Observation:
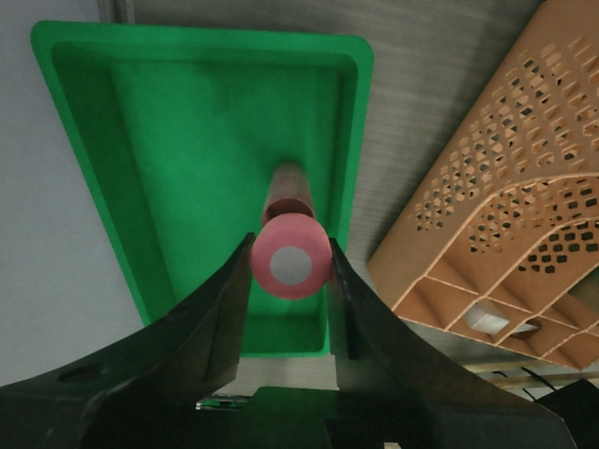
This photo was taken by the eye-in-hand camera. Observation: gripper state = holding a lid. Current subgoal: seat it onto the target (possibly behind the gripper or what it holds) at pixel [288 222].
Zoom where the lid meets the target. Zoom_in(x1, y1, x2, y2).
zoom_in(200, 160, 350, 310)
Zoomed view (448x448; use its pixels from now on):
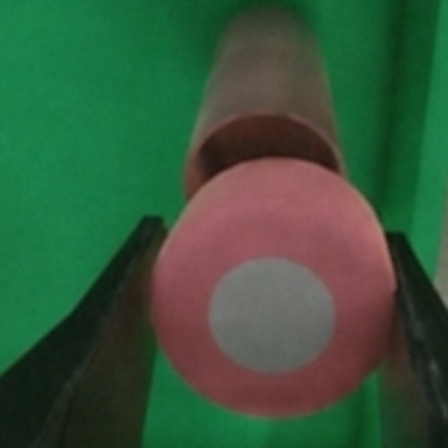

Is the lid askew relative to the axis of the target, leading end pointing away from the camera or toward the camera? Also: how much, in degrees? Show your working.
If it were straight, the lid would be seen about 33° from end-on
It's seen about 22° from end-on
Its tail end leans 33 - 22 = 11° toward the camera, so its leading end points away from the camera
Answer: away, 11°

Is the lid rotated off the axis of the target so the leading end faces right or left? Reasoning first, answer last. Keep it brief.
Leading end at x=279, y=262
20 mm back along its center line: x=273, y=304
If it were straight, that would be at x=279, y=323
The difference has a component of 6.4 px left
At about 5.55 px/mm, that's 6.4 / 5.55 = 1.2 mm
Its tail end leans asin(1.2 / 20) = 3° that way, so its leading end points right
Answer: right
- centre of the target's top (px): x=265, y=186
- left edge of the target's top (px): x=182, y=185
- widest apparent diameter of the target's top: 166 px
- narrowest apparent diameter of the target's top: 147 px
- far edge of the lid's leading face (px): x=276, y=358
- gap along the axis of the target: 34.6 mm
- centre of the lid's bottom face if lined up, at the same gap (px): x=263, y=262
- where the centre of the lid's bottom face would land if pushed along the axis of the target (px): x=278, y=186
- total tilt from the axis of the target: 12°
